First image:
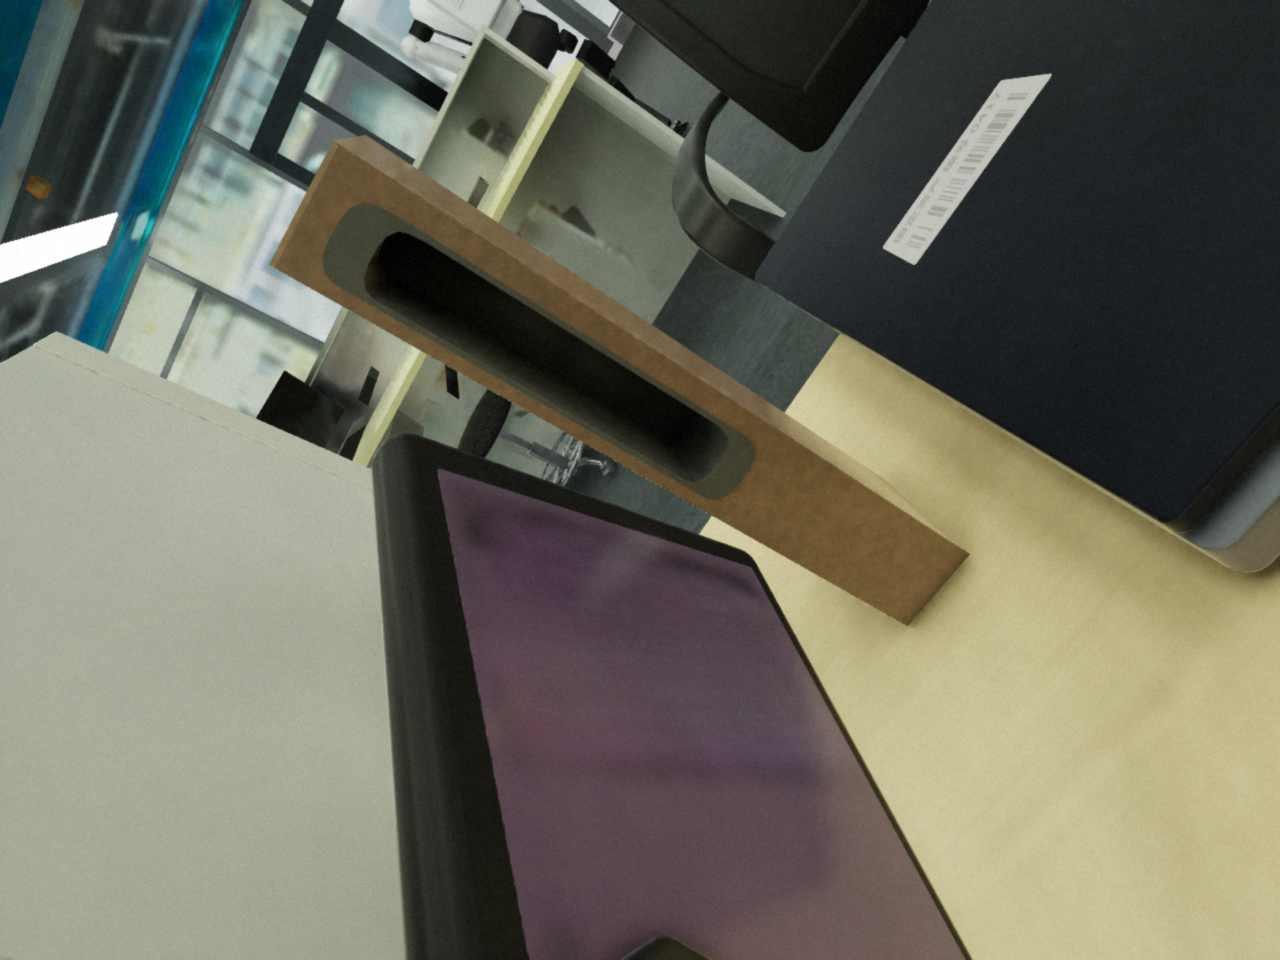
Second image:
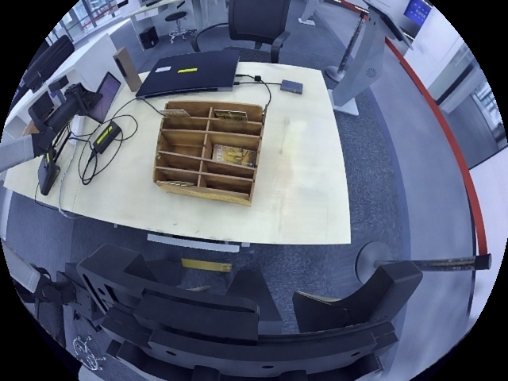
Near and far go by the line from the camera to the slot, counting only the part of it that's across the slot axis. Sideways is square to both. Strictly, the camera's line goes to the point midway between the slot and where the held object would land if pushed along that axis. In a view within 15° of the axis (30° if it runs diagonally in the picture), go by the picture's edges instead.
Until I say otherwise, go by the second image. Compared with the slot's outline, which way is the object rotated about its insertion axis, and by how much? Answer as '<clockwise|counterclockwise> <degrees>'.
counterclockwise 1.7
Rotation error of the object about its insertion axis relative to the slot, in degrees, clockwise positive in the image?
-1.7
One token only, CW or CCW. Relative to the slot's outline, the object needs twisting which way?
CW
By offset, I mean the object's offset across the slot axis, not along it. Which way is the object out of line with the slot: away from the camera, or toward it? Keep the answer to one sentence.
It is out of line away from the camera.
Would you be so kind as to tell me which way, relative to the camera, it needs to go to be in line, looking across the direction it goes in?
Toward the camera
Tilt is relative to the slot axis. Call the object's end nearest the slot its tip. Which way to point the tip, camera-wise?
Away from the camera.
